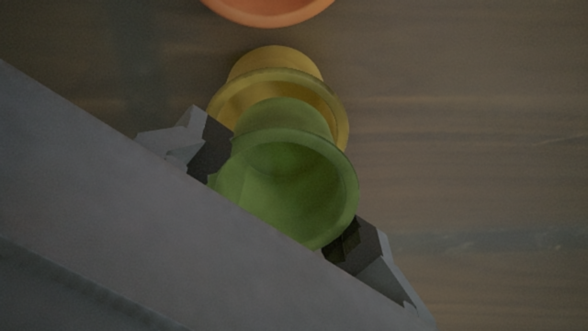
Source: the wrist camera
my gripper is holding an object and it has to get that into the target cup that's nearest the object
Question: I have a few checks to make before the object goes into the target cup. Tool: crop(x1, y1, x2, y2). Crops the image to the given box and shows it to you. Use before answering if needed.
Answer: crop(180, 20, 430, 270)
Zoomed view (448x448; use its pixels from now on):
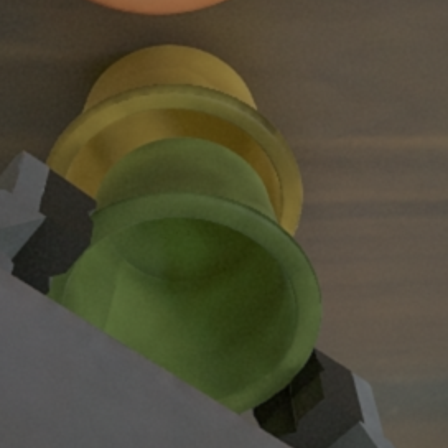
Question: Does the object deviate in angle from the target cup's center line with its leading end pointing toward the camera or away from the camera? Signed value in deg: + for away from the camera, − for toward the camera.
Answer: +3
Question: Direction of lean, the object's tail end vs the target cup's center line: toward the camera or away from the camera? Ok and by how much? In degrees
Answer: 3 deg toward
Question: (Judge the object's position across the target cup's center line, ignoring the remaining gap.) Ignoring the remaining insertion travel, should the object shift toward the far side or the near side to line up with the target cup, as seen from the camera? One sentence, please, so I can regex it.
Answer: It should shift toward the far side.
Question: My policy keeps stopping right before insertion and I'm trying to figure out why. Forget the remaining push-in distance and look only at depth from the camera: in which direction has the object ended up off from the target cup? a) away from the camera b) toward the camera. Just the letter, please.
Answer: b
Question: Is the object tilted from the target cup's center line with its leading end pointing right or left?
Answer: Right
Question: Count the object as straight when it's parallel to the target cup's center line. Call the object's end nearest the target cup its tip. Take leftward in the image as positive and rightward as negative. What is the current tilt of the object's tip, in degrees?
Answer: -2°
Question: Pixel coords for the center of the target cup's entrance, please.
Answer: (171, 209)
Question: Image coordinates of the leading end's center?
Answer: (182, 214)
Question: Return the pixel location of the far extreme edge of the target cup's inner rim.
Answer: (174, 296)
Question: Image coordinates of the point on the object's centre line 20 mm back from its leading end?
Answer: (181, 266)
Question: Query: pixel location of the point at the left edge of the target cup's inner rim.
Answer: (60, 211)
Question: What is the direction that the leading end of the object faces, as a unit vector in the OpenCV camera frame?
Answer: [-0.01, -0.54, 0.84]
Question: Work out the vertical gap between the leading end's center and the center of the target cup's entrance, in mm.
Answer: 3.3
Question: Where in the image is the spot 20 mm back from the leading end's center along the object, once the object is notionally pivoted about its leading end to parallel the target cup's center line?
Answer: (184, 271)
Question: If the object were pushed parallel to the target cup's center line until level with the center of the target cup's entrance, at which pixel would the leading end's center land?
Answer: (182, 205)
